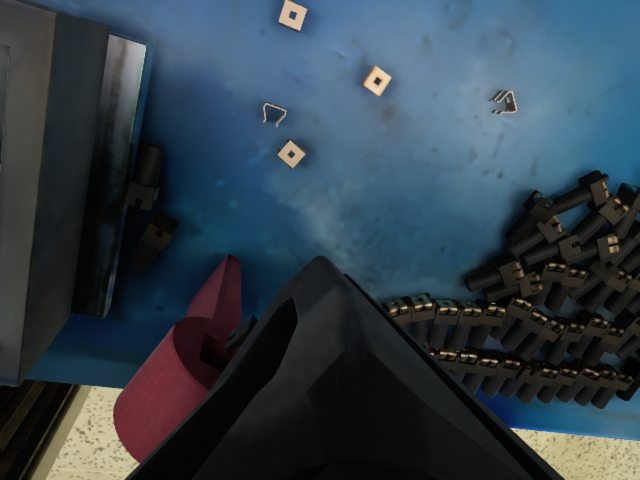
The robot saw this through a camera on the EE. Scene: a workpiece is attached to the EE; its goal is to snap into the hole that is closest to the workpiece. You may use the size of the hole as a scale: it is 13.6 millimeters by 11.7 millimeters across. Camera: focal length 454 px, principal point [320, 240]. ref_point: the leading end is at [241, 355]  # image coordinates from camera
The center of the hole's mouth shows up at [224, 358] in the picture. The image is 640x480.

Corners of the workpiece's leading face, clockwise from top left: [230, 332], [259, 359], [254, 379], [222, 351]
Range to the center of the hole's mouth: 12.1 cm
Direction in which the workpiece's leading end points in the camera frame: [-0.74, 0.64, 0.22]
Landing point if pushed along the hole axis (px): [229, 370]
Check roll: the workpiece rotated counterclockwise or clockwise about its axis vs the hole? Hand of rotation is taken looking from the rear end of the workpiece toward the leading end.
Clockwise
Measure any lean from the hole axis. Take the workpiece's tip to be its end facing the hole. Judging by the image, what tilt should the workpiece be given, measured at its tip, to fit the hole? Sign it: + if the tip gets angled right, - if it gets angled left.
9°
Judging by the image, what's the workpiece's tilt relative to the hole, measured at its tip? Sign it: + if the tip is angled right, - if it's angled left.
-9°
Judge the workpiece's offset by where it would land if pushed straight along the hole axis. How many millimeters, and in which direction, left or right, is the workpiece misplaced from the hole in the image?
3 mm, right
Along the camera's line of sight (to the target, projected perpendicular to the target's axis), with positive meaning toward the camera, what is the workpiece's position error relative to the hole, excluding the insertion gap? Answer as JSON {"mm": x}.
{"mm": 3}
